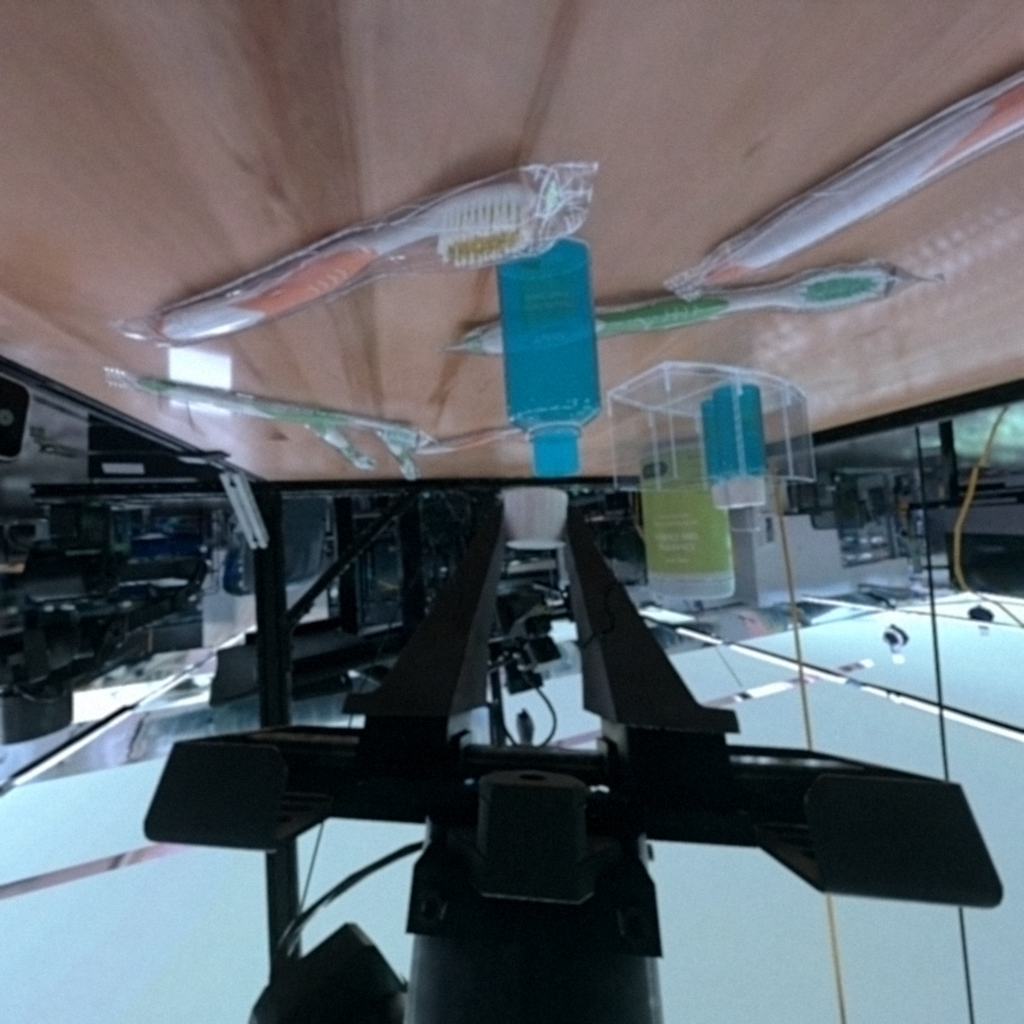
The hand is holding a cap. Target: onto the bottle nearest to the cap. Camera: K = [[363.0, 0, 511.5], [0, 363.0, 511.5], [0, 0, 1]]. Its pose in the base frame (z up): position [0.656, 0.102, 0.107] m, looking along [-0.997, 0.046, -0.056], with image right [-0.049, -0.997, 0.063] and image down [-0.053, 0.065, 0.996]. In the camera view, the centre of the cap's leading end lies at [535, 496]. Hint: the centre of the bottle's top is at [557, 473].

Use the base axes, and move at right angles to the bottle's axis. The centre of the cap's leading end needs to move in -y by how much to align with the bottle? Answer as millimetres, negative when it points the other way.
+8.9
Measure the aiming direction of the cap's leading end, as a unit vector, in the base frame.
[-0.17, -0.06, -0.98]
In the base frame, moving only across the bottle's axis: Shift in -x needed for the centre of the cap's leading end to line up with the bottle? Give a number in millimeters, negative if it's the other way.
+2.5
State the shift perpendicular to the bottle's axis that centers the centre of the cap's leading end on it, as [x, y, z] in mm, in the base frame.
[-2.5, -8.9, 0.0]
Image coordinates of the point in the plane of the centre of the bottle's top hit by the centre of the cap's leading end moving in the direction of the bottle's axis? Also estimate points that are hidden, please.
[534, 473]
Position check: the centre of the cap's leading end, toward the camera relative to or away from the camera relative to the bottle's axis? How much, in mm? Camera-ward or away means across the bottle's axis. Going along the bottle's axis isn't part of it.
Can't tell exactly from this view: somewhere between 8.0 mm toward and 3.0 mm away. I'd look again from closer, or from another side.
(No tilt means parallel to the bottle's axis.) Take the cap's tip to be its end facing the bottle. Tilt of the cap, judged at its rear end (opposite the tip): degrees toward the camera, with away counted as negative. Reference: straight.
10°
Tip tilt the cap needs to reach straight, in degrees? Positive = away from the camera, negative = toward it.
-10°
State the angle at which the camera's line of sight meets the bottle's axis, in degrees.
81 deg
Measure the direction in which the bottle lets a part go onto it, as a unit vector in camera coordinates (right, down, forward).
[-0.06, -1.00, 0.06]
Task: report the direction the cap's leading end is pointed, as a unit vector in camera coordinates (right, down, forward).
[0.01, -0.98, 0.22]
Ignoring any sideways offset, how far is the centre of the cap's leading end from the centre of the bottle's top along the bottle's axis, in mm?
8.5 mm
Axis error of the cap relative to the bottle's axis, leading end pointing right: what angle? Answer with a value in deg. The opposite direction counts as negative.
+3
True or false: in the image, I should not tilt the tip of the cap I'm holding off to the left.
False
